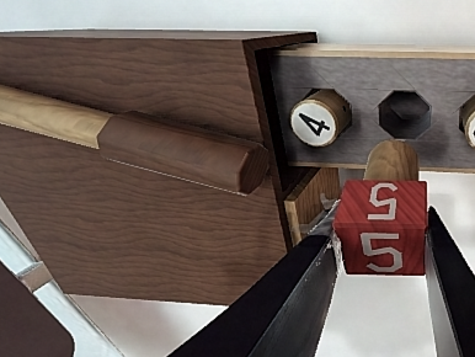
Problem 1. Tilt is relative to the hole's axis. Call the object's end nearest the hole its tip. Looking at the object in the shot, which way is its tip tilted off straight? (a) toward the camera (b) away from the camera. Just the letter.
a

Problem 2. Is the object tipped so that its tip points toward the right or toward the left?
Its tip points toward the left.

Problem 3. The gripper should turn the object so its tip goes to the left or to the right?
So the tip goes to the right.

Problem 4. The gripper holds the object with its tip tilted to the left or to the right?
The tip is tilted to the left.

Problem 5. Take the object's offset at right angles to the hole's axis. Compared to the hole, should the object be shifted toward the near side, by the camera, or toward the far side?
Toward the near side, 12.0 mm.
